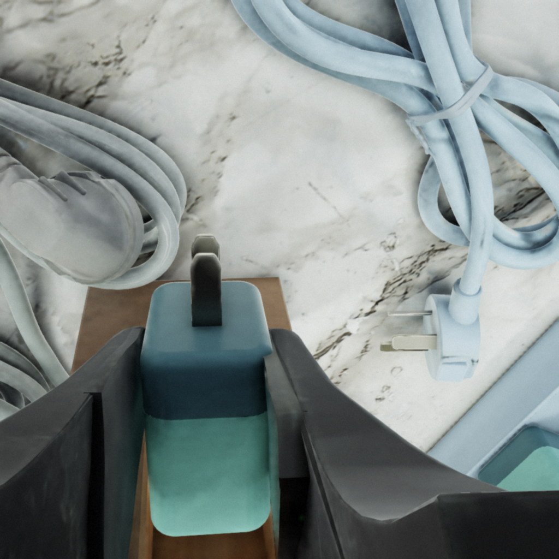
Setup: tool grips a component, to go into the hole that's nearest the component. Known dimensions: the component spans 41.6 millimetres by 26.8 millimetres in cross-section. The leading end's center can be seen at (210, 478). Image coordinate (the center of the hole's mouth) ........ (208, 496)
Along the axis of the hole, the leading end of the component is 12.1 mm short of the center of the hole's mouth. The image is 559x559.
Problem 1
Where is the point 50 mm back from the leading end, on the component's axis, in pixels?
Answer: (206, 294)
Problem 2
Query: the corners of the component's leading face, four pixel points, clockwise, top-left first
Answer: (164, 433), (254, 428), (268, 535), (153, 543)
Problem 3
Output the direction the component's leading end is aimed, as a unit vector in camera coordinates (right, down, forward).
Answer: [-0.02, 0.93, 0.37]
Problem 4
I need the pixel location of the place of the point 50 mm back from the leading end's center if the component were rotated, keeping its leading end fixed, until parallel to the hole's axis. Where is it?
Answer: (208, 320)
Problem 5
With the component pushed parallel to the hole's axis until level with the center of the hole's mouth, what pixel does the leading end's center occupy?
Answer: (210, 508)
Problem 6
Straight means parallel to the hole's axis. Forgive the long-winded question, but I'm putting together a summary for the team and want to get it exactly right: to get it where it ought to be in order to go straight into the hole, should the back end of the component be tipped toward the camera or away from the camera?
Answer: Toward
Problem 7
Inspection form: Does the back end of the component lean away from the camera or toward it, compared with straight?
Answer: The back end leans 12° away from the camera.
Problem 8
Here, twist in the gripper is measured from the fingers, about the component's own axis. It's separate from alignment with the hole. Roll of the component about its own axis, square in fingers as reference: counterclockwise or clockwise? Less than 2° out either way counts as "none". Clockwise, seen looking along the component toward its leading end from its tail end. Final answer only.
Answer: Counterclockwise
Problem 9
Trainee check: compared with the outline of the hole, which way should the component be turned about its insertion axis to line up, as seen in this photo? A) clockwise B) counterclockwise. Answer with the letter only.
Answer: B
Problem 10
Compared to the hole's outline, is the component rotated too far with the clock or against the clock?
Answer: with
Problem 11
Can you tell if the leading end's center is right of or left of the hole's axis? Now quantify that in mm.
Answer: Right, 1 mm
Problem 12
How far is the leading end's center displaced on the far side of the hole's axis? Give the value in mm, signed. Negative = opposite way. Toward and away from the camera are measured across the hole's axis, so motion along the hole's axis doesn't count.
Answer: -4
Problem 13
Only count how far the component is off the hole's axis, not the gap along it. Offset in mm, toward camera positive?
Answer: 4 mm
